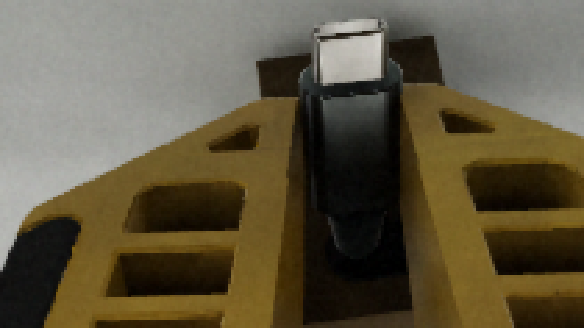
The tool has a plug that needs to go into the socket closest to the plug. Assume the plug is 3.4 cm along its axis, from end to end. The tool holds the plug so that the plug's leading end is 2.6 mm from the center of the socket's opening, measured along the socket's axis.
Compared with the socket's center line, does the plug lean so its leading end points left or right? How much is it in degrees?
Left, 2°
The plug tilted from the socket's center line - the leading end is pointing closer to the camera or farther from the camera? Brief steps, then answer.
If it were straight, the plug would be seen about 26° from end-on
It's seen about 41° from end-on
Its back end leans 41 - 26 = 15° farther from the camera, so its leading end points closer to the camera
So: Closer
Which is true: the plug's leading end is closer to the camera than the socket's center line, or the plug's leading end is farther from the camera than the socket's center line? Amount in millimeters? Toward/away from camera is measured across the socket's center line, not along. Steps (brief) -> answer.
Leading end at [357, 243], socket at [382, 247]
Gap along the axis ≈ 2.6 mm
Pushed straight in, it lands at [358, 253]
Its miss has a component of 4.3 px closer to the camera
Scale that way ≈ 7.54 px/mm
Offset = 4.3 / 7.54 = 0.6 mm
So: Closer, 0.6 mm
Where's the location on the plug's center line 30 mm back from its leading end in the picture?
[349, 56]
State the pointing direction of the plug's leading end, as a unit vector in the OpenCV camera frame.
[0.08, 0.80, 0.60]
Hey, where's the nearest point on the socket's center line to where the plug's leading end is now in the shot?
[381, 238]
